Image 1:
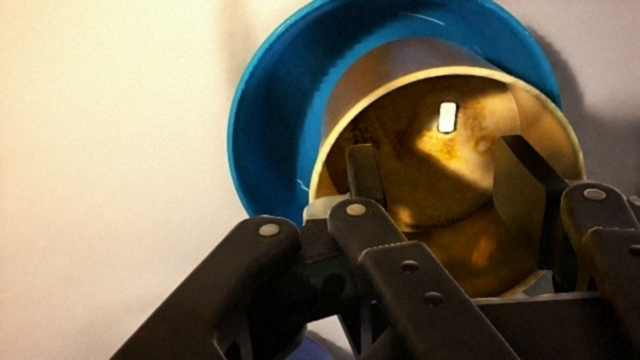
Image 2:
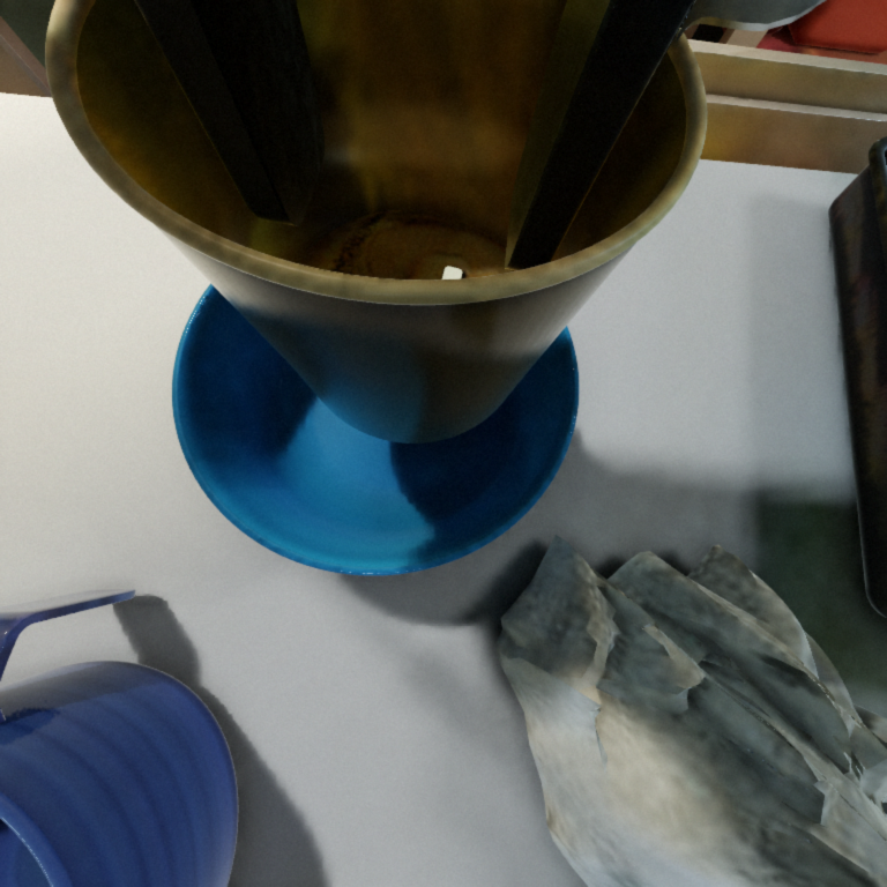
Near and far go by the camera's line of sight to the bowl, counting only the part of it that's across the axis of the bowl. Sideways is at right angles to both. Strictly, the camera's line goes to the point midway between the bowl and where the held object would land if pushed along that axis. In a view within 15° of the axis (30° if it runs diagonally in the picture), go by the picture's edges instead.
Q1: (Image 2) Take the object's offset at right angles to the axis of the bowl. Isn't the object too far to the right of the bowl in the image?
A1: Yes
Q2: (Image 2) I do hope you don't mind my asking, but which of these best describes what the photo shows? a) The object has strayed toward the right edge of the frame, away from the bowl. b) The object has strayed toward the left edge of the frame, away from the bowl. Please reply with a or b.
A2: a
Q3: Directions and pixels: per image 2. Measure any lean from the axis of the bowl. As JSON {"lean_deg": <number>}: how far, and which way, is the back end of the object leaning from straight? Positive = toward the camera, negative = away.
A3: {"lean_deg": -2}
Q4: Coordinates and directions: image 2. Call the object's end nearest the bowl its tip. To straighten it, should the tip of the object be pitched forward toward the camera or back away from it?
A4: The tip should be pitched back away from the camera.
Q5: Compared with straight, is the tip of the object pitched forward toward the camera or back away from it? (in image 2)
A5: The tip is pitched forward toward the camera.
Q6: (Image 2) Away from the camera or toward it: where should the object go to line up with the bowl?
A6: Toward it
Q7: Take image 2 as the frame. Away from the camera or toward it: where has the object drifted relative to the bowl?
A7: Away from it
